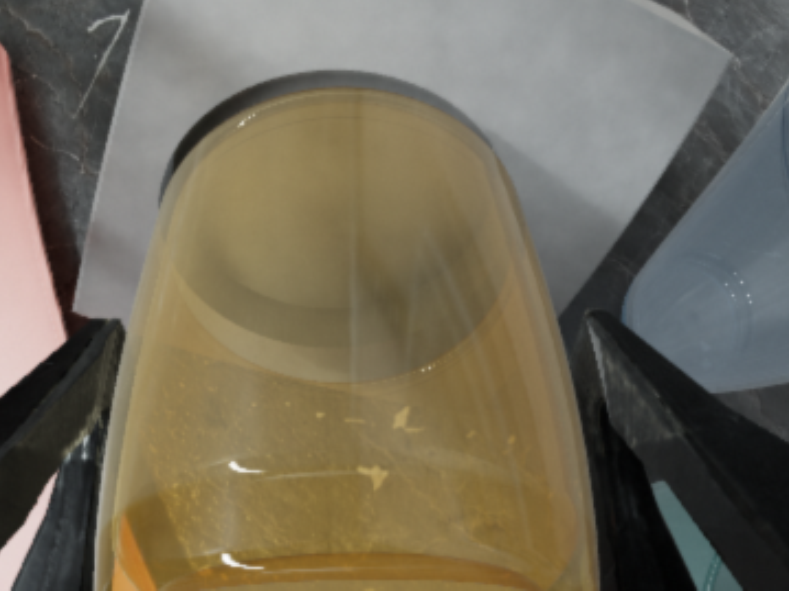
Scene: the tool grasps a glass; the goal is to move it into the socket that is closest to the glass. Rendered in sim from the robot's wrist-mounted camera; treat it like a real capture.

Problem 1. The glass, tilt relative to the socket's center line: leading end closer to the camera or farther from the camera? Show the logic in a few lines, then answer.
If it were straight, the glass would be seen about 41° from end-on
It's seen about 35° from end-on
Its rear end leans 41 - 35 = 6° closer to the camera, so its leading end points farther from the camera
=> farther
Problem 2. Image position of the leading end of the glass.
(340, 260)
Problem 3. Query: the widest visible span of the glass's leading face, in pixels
365
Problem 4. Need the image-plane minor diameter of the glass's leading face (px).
302
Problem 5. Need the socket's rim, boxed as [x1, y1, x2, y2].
[158, 71, 510, 347]
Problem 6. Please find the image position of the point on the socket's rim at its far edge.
(336, 348)
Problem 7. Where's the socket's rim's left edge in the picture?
(160, 231)
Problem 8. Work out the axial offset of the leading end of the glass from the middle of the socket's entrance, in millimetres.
10.1
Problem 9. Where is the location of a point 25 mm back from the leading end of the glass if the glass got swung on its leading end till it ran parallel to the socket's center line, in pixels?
(342, 341)
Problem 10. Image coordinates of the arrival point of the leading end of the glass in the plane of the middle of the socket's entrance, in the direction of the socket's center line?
(340, 233)
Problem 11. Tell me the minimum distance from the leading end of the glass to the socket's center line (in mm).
1.4
